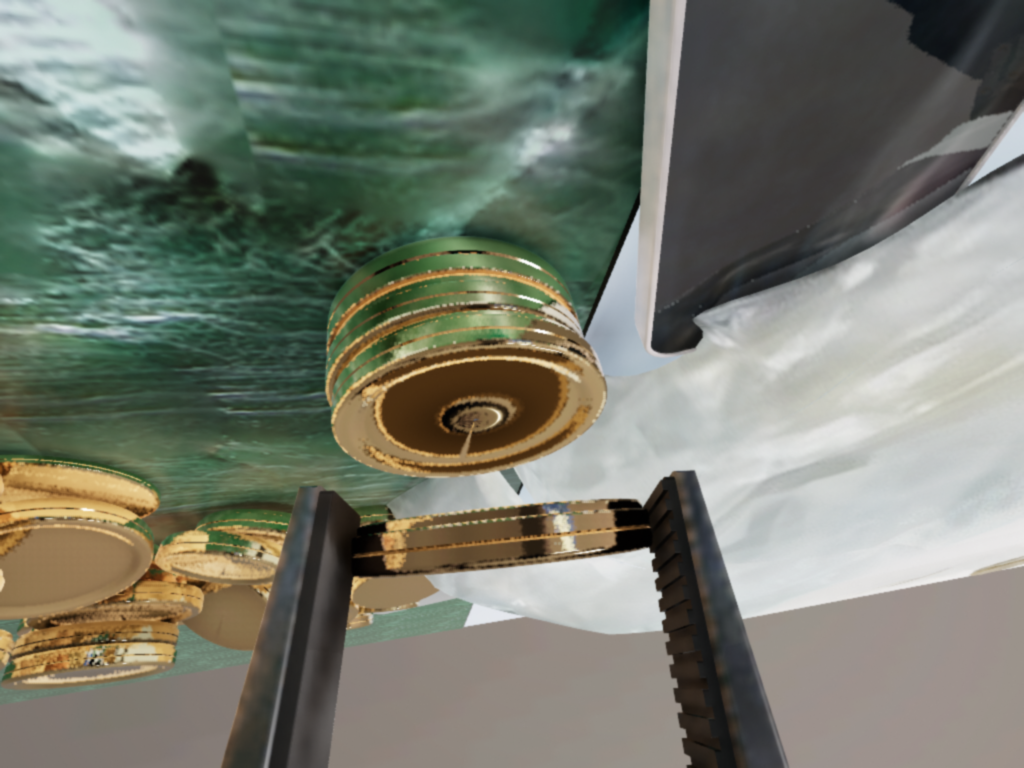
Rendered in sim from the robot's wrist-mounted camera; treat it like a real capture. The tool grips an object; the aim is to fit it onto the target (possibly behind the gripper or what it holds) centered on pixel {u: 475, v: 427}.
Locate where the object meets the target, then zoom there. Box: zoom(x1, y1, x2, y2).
zoom(260, 210, 750, 700)
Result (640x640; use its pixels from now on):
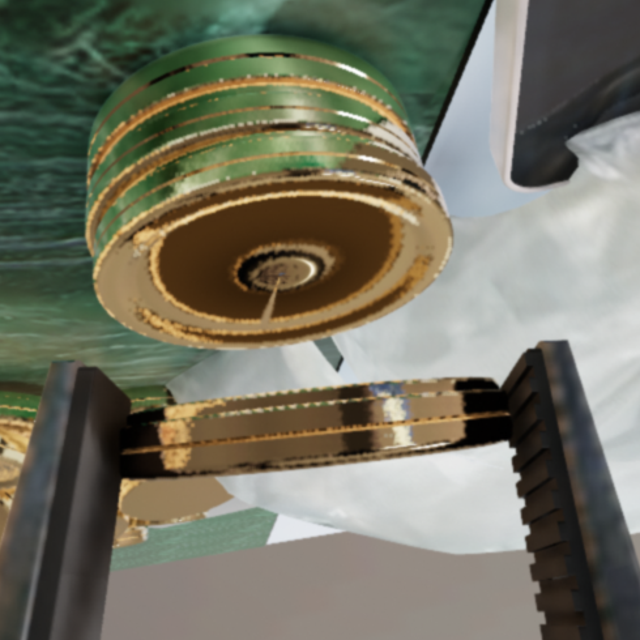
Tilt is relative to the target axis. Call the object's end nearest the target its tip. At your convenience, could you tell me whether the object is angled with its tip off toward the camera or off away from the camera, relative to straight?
Toward
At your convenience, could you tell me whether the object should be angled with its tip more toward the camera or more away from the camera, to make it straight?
Away
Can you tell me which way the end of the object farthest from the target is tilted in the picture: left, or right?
Left
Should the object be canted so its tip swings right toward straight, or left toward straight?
Left
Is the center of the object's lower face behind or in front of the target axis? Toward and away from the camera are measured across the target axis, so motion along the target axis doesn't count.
behind
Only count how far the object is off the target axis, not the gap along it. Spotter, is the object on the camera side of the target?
No
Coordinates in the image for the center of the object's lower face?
(314, 399)
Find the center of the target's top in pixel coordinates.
(281, 283)
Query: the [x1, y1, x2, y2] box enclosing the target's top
[97, 177, 455, 350]
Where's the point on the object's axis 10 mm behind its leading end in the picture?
(319, 452)
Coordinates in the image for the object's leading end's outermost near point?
(311, 387)
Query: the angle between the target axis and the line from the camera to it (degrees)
63°
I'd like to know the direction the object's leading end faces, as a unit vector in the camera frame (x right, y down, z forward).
[-0.10, -0.95, 0.31]
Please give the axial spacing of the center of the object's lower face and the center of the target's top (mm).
23.3 mm
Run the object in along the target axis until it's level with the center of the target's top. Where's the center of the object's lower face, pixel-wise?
(298, 294)
